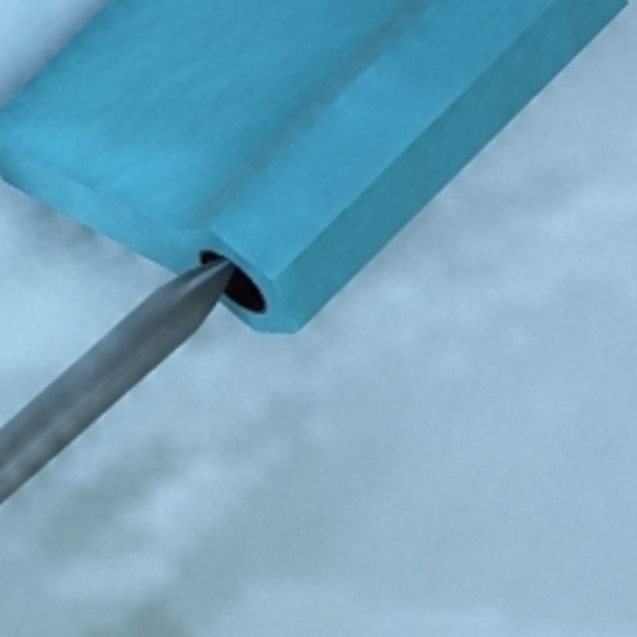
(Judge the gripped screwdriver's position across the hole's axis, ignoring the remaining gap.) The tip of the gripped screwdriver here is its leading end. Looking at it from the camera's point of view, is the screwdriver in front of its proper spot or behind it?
front
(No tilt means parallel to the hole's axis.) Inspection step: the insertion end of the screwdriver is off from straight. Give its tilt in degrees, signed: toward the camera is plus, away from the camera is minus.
4°
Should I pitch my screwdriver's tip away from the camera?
Yes.
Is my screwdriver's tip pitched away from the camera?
No.
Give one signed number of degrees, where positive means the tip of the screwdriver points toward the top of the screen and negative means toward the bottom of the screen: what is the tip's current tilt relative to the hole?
-2
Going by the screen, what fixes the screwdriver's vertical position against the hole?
Bring it lower
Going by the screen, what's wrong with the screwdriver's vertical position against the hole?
It's high
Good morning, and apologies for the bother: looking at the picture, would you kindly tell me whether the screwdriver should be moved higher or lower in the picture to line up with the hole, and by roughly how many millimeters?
Lower, by 1.7 mm
